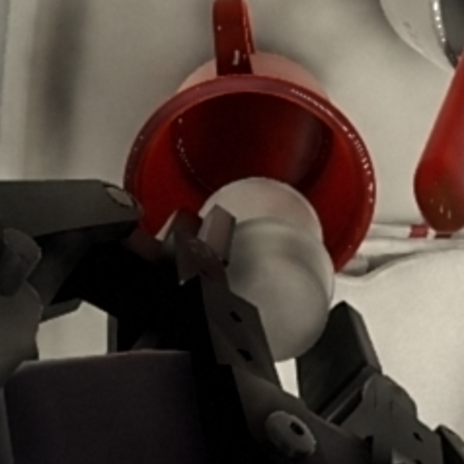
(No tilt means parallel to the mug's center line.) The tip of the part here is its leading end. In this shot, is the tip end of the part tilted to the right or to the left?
It's tilted to the left.

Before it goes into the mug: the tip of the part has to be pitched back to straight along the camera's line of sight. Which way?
Toward the lens

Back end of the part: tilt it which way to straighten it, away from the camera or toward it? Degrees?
Away from the camera, 13°

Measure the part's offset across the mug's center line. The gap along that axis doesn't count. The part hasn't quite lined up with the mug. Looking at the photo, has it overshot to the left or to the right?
It has overshot to the right.

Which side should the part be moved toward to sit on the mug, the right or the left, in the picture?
left

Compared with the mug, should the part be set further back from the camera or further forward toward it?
Further forward
